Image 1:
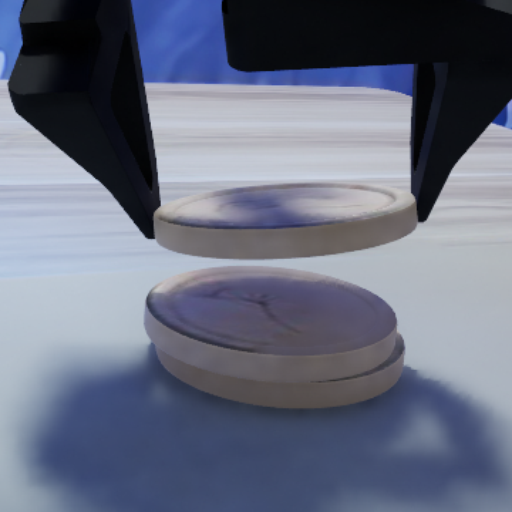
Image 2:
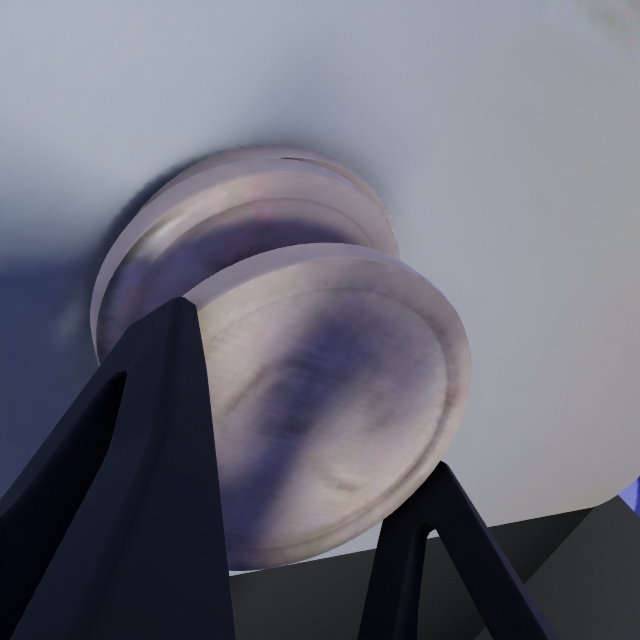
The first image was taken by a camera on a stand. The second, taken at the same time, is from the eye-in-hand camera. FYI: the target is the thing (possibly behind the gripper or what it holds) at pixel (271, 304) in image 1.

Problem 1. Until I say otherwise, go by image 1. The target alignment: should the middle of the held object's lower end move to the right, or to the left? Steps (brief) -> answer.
Leading end at (286, 231), target at (271, 304)
Gap along the axis ≈ 25.4 mm
Pushed straight on, it lands at (279, 309)
Its miss has a component of 7.8 px to the right
Scale that way ≈ 3.21 px/mm
Offset = 7.8 / 3.21 = 2.4 mm
=> left
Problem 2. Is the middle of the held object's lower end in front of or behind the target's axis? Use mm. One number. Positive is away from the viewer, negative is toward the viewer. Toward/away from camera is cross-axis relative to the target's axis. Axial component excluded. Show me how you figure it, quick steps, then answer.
Image 1: leading end at (286, 231), target at (271, 304)
Image 2: leading end at (298, 410), target at (265, 323)
Let g be the gap along the axis, d the offset away from image 1's camera, and s the offset to the right in image 1
s ≈ 2.4 mm
In image 1 it looks 22.4 mm out along the axis: 0.94 g + 0.34 d = 22.4
In image 2 it looks -3.3 mm across the axis (right is positive): 0.94 d + 0.35 s = -3.3
Solving: g = 25.4 mm, d = -4.4 mm
=> -4.4
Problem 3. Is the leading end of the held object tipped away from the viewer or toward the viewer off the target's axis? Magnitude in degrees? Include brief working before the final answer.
If it were straight, the held object would be seen about 74° from end-on
It's seen about 79° from end-on
Its tail end leans 79 - 74 = 5° away from the viewer, so its leading end points toward the viewer
=> 5° toward
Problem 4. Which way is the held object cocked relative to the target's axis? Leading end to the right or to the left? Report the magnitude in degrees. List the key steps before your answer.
Leading end at (286, 231)
10 mm back along its center line: (284, 198)
If it were straight, that would be at (288, 199)
The difference has a component of 4.7 px to the left
At about 3.33 px/mm, that's 4.7 / 3.33 = 1.4 mm
Its tail end leans asin(1.4 / 10) = 8° that way, so its leading end points to the right
=> 8° right
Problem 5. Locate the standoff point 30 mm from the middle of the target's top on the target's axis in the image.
(279, 212)
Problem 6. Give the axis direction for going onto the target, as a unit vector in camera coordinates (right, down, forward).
[-0.08, 0.96, 0.26]
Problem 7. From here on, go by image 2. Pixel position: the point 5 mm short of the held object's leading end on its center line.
(306, 424)
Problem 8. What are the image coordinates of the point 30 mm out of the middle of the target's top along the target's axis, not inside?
(314, 408)
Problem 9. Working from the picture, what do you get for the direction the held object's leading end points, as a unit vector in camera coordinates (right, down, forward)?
[-0.38, -0.46, 0.80]
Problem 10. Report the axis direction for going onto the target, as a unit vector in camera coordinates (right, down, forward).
[-0.41, -0.58, 0.70]
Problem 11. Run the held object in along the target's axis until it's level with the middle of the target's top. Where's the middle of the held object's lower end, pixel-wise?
(259, 340)
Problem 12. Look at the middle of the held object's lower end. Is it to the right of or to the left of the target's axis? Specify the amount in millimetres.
3.3 mm left
